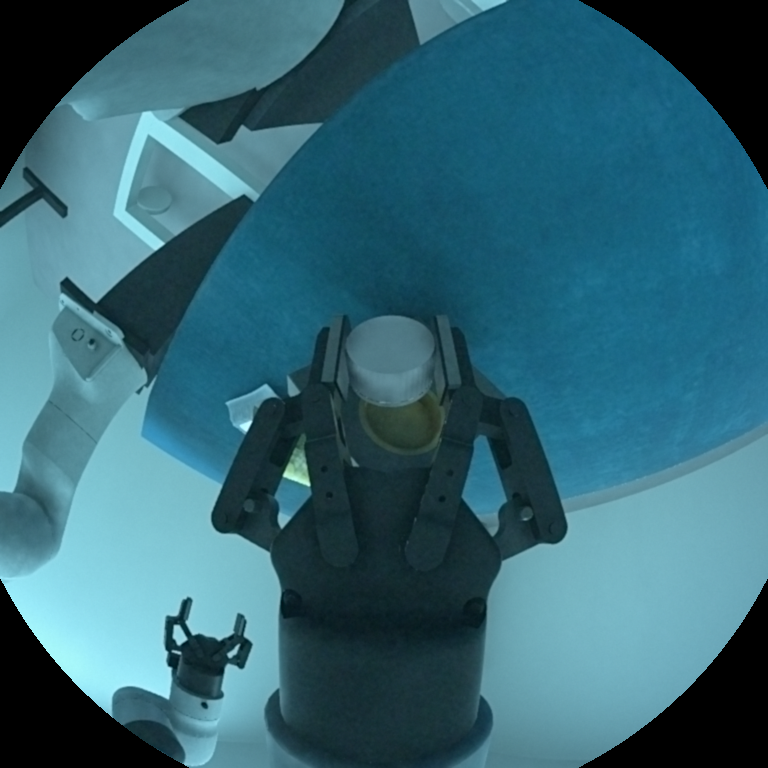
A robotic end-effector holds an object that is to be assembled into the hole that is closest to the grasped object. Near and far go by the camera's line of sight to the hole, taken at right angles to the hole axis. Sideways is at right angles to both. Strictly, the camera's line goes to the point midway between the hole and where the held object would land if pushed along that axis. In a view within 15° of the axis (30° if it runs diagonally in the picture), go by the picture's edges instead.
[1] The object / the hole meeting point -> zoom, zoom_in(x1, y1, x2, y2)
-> zoom_in(240, 300, 500, 560)
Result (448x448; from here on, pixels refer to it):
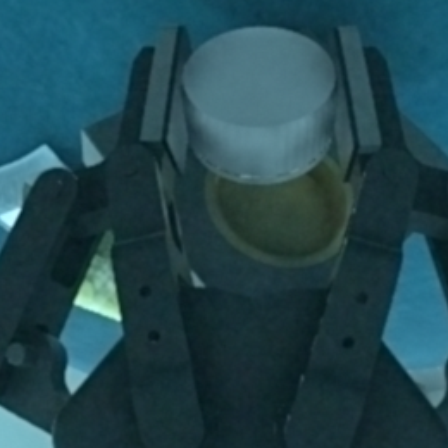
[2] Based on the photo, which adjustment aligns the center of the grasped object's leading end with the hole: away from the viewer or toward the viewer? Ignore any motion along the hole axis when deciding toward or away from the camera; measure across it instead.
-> away
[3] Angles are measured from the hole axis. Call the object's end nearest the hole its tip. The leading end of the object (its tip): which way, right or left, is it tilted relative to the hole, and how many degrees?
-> Right, 14°
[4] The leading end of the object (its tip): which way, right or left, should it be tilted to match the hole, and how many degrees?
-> Left, 14°
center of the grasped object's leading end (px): (260, 127)
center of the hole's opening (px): (282, 195)
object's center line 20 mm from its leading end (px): (259, 74)
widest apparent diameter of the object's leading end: 144 px
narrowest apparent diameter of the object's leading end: 105 px
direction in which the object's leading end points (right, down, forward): [0.04, 0.66, 0.75]
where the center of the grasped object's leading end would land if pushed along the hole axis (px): (237, 190)
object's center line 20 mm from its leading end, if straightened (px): (278, 78)
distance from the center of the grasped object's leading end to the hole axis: 0.0160 m
